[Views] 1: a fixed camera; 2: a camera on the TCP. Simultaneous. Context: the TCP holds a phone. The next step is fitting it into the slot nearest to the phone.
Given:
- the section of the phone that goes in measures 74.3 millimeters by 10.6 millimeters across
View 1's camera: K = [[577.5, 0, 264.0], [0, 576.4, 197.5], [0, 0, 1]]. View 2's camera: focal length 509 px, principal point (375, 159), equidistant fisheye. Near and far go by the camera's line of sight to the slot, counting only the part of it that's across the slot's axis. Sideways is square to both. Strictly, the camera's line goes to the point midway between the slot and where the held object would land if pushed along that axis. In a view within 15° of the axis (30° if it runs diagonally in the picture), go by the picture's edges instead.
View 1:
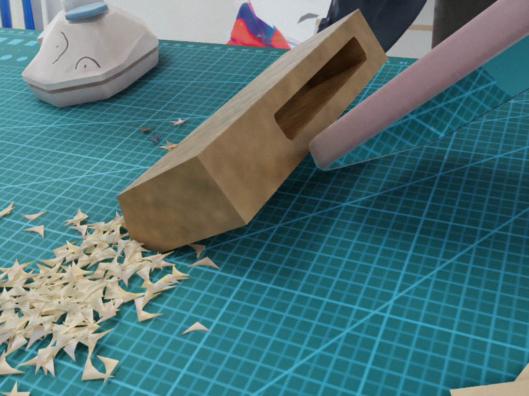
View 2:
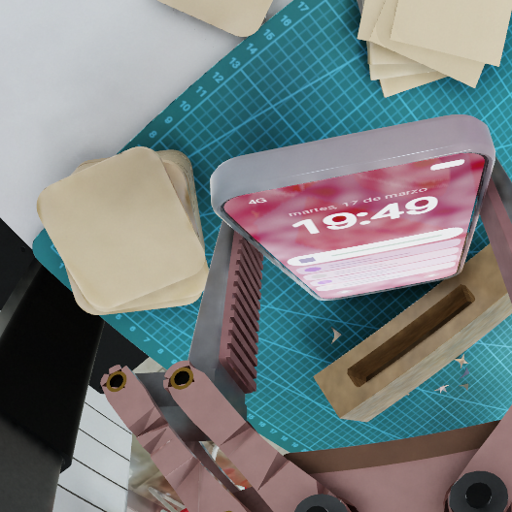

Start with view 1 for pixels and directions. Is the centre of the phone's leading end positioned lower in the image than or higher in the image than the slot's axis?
lower
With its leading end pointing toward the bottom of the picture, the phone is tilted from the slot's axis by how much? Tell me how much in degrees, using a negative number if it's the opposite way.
10
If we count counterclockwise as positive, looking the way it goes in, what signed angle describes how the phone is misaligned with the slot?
-26°
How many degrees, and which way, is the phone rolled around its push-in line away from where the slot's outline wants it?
26° clockwise.
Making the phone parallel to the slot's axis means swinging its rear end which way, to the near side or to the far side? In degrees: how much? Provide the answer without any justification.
8° to the far side
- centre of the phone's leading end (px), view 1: (371, 147)
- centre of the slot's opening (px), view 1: (325, 83)
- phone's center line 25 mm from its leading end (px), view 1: (417, 117)
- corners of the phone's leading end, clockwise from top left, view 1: (307, 147), (415, 124), (425, 146), (318, 174)
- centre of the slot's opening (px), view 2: (410, 336)
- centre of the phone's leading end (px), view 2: (388, 281)
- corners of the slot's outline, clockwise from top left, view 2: (345, 370), (462, 282), (477, 299), (357, 388)
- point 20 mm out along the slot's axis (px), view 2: (401, 328)
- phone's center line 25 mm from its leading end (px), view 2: (384, 270)
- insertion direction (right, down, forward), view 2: [0.27, 0.51, 0.82]
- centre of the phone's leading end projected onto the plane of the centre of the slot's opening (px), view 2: (391, 285)
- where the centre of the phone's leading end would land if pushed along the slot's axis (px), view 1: (356, 153)
